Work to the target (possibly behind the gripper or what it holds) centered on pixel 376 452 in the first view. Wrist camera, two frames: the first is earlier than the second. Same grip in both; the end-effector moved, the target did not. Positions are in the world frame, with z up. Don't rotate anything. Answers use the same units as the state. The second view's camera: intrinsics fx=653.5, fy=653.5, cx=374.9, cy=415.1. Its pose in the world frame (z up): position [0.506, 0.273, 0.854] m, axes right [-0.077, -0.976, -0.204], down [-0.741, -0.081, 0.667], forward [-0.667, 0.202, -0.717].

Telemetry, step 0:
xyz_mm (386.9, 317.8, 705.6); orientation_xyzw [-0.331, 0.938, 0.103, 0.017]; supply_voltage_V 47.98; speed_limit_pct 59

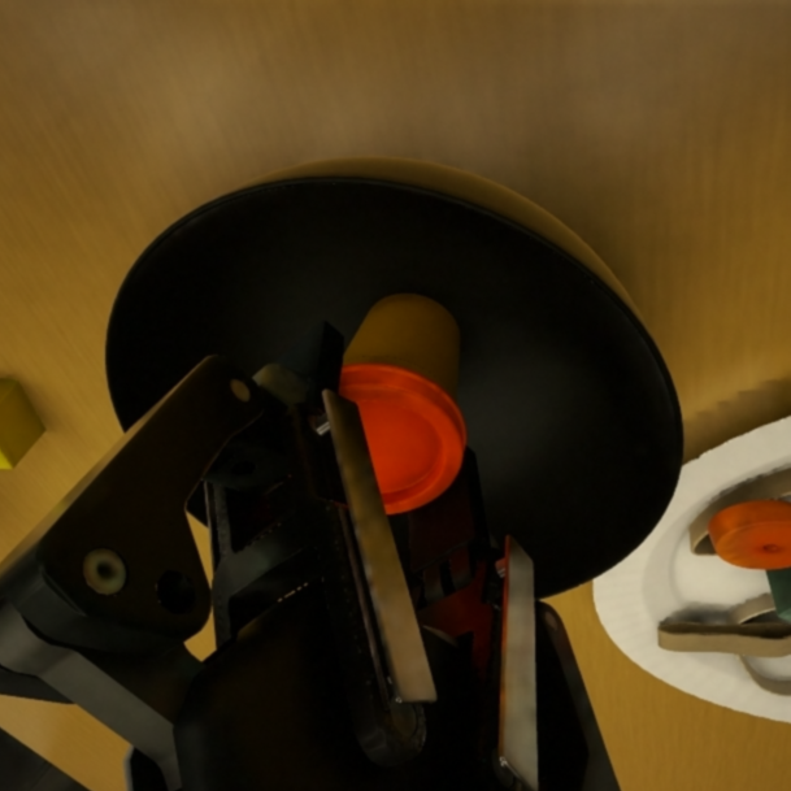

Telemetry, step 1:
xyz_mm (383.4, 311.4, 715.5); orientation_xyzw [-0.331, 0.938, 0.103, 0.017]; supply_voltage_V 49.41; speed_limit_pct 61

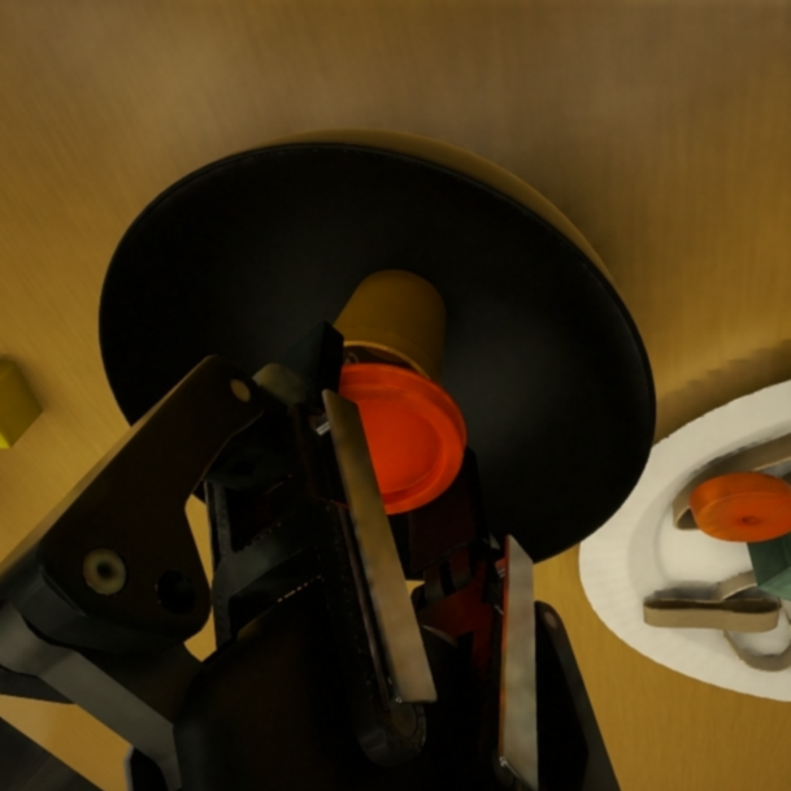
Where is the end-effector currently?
(383.4, 311.4, 715.5)
